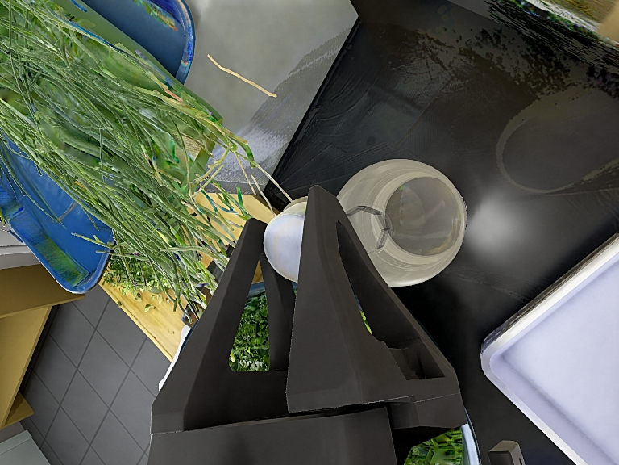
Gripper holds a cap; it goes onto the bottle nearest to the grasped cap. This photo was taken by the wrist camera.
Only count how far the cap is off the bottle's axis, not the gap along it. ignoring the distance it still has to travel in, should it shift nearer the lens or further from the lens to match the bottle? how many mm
nearer the lens, 9.6 mm

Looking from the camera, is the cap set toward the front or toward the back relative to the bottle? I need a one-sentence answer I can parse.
It is set toward the back.

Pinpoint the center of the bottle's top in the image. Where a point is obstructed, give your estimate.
(358, 231)

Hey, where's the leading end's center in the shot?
(313, 233)

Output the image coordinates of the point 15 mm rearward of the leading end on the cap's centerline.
(298, 246)

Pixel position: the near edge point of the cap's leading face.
(348, 227)

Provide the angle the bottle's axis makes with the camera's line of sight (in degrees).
17 degrees

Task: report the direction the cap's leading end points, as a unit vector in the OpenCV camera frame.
[0.40, -0.34, 0.85]

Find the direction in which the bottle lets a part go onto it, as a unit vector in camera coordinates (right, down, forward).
[0.41, -0.07, 0.91]

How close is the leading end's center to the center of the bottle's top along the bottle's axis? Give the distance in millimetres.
33.6 mm

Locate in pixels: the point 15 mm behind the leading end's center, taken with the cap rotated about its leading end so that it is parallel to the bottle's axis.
(298, 236)

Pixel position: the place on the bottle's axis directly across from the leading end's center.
(335, 236)

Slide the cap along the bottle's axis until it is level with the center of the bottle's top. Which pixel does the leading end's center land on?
(339, 229)
